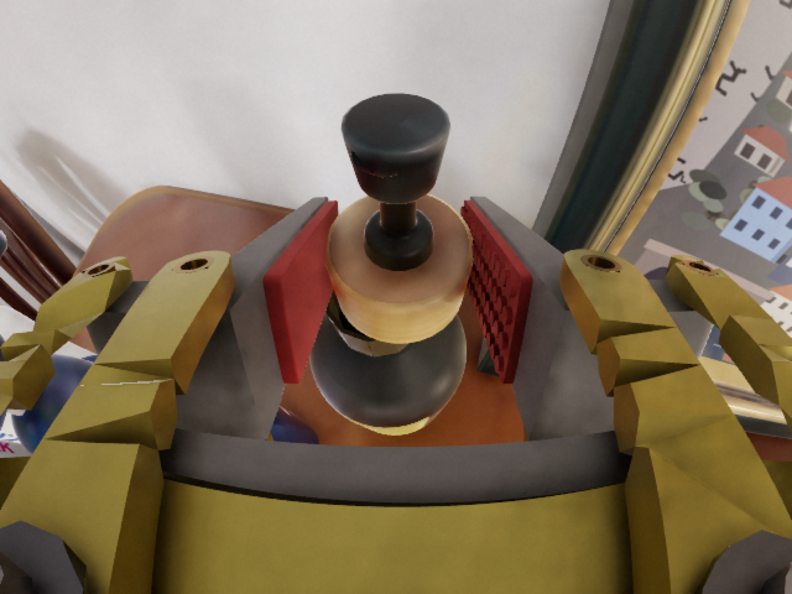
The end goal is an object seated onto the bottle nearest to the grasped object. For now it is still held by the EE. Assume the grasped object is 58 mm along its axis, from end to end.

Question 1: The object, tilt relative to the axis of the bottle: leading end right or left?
Left
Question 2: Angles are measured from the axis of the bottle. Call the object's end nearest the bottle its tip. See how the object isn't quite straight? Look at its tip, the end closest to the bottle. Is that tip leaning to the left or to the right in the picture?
Left
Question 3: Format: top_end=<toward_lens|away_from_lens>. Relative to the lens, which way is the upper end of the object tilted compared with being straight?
top_end=away_from_lens
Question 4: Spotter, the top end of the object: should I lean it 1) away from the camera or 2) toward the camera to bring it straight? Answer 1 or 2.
2
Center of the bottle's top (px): (373, 291)
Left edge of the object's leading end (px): (337, 294)
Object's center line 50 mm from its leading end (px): (396, 151)
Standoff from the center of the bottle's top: 3.4 mm
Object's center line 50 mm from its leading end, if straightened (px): (392, 168)
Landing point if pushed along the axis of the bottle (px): (400, 290)
